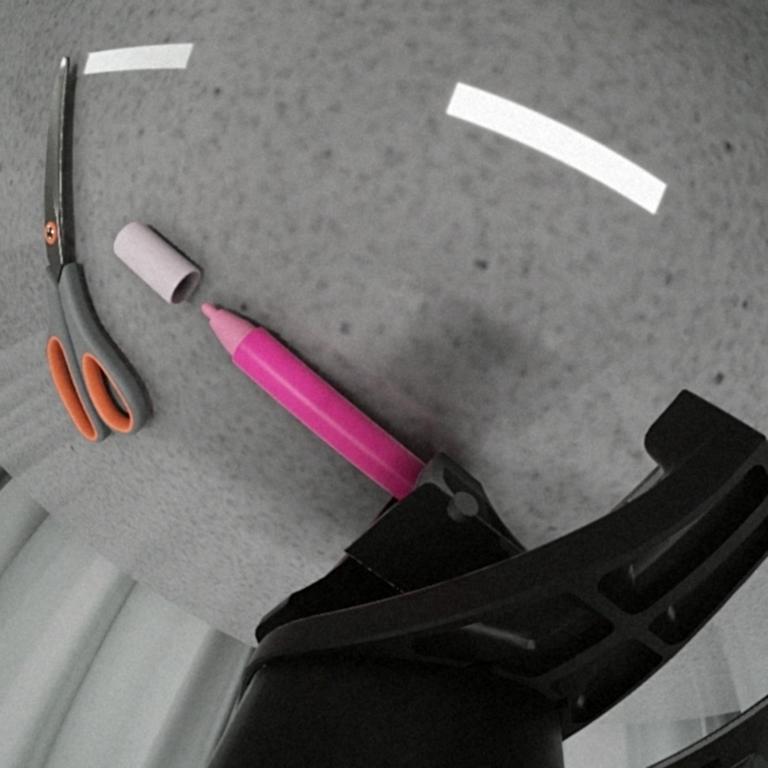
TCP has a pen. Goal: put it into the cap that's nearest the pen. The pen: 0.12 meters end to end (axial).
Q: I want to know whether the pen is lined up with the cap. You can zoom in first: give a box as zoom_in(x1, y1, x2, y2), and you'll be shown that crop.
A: zoom_in(130, 230, 250, 350)
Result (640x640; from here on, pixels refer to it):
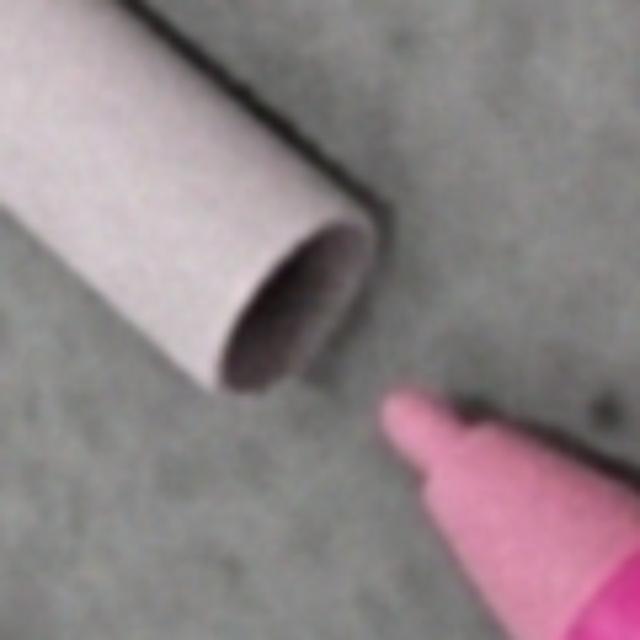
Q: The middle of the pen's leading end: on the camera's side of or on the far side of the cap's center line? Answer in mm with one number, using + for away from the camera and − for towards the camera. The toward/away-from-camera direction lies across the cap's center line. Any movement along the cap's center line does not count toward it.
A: 1.6
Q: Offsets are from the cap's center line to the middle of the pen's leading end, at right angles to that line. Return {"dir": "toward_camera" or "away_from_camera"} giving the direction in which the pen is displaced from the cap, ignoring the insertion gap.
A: {"dir": "away_from_camera"}
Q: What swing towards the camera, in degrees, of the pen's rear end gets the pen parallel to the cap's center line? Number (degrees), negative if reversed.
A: -4
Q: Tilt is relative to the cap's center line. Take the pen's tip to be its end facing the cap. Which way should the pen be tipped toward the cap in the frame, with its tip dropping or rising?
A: dropping
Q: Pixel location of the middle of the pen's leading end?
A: (395, 402)
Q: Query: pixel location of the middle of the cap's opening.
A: (296, 308)
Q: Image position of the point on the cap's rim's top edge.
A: (363, 227)
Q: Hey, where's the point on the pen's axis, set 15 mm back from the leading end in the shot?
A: (544, 537)
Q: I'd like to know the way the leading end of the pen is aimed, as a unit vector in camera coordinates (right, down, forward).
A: [-0.77, -0.64, -0.05]
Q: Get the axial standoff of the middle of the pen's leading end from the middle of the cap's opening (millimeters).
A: 9.9
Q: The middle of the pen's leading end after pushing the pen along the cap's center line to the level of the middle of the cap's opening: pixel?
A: (298, 320)
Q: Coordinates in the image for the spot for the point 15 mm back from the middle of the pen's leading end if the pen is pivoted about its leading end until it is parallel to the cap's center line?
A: (552, 535)
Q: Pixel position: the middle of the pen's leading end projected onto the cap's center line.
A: (393, 392)
